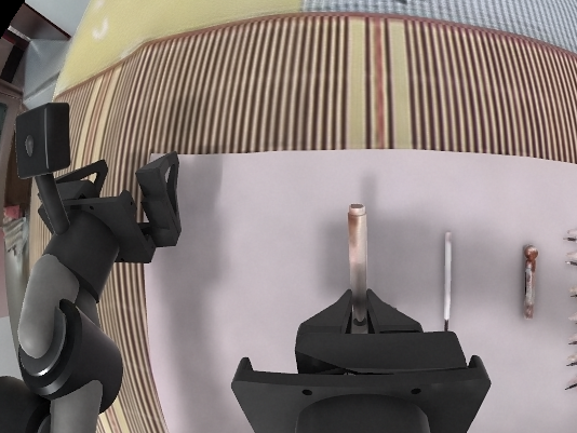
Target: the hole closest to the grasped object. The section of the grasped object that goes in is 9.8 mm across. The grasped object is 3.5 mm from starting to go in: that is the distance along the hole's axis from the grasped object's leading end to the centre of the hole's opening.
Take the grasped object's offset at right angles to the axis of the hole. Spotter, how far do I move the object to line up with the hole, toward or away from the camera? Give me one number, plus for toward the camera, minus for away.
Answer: -2.8 mm

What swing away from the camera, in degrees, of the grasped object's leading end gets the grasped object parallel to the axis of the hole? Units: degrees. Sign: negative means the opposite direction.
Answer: -2

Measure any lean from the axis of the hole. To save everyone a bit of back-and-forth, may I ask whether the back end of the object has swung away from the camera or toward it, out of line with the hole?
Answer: Toward
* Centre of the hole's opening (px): [360, 321]
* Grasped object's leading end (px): [360, 320]
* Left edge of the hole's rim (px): [352, 321]
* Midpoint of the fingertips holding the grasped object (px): [359, 296]
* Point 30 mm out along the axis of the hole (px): [359, 287]
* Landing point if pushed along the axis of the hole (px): [360, 323]
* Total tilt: 2 degrees
